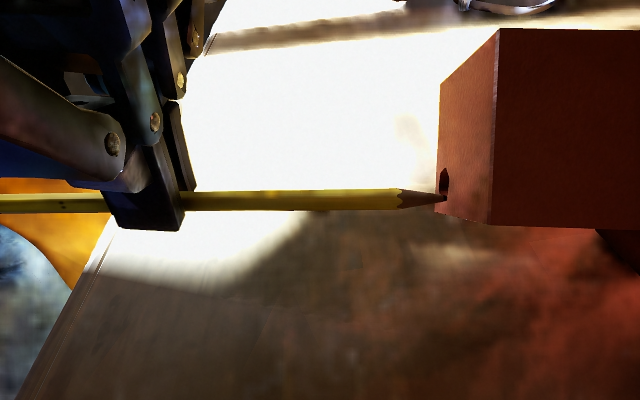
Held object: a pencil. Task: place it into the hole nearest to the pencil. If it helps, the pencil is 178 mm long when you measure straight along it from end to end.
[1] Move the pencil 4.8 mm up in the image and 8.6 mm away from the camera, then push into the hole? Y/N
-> No. Tilt the pencil's back end 3 degrees up in the image and 3 degrees towards the camera, pivoting on its leading end. Then make that move, and push it straight in.
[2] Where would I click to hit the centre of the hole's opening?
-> (443, 184)
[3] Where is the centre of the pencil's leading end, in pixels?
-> (447, 198)
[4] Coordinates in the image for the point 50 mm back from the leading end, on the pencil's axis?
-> (299, 200)
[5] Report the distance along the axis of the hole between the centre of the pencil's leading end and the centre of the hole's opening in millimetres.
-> 1.2 mm
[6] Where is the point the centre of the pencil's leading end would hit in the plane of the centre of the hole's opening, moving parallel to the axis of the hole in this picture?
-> (451, 198)
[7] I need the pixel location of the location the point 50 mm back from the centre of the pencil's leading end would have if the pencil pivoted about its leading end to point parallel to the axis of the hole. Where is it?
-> (298, 193)
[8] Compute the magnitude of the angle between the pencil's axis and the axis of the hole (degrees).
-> 4 degrees
